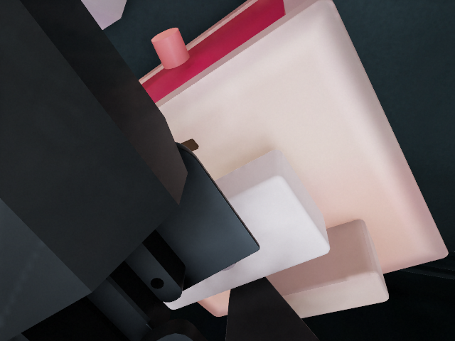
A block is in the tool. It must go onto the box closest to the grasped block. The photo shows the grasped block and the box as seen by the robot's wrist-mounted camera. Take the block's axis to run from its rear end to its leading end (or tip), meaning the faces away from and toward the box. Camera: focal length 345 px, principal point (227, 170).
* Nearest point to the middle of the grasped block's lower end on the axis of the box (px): (249, 247)
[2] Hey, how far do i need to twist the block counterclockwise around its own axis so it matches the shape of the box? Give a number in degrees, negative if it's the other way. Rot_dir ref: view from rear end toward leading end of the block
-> 0.4
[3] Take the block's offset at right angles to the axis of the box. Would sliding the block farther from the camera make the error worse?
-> No
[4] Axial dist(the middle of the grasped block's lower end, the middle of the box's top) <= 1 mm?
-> No
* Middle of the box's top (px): (251, 218)
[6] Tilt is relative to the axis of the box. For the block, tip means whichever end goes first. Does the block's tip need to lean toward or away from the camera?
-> It needs to lean toward the camera.
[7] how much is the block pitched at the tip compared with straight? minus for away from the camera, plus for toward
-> -8.0°
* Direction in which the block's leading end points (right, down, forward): [0.10, -0.51, 0.85]
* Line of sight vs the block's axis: 39.6°
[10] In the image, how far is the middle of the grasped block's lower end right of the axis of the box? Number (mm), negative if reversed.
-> -13.1
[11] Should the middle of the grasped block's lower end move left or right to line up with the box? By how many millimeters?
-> 13.1 mm right
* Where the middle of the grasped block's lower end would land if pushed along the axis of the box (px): (228, 191)
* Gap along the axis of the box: 18.8 mm
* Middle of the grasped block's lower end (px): (223, 219)
